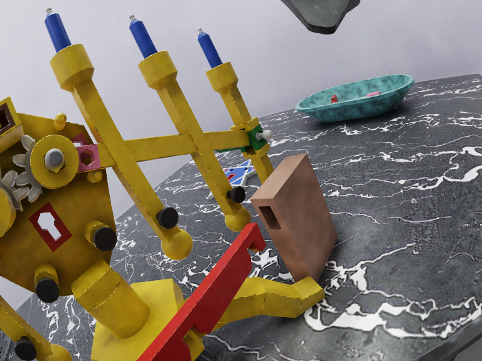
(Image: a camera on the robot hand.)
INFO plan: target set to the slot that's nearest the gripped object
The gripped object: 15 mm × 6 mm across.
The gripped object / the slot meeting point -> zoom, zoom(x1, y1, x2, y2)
zoom(180, 180, 320, 320)
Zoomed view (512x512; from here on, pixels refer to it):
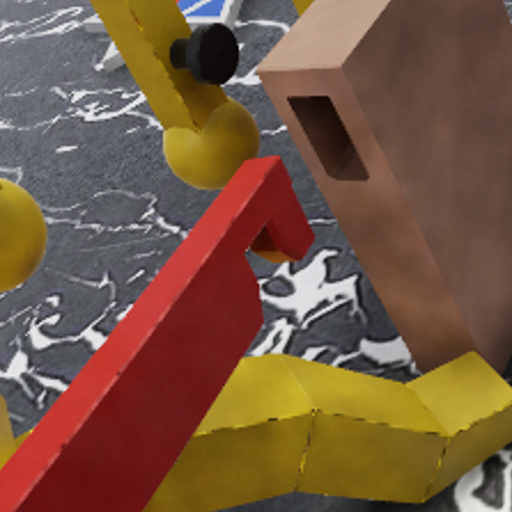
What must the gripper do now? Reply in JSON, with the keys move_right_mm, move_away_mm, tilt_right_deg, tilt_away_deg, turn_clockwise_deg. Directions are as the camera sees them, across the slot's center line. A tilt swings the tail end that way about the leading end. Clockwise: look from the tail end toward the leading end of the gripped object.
{"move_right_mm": 0.3, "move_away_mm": 3.6, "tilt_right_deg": -2, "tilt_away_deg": 13, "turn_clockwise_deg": 2}
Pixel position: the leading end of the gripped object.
(283, 199)
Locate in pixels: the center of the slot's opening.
(329, 139)
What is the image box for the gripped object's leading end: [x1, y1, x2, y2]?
[244, 153, 320, 241]
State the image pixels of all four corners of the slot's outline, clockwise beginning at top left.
(285, 97), (329, 95), (372, 181), (330, 180)
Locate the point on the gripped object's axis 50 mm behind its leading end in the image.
(95, 465)
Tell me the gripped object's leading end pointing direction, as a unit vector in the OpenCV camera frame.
[0.44, -0.43, 0.79]
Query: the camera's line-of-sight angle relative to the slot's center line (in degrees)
54°
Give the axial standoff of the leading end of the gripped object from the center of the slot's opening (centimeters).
1.6 cm
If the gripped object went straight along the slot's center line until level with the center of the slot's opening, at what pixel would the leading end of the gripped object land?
(336, 127)
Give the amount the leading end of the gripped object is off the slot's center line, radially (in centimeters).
0.4 cm
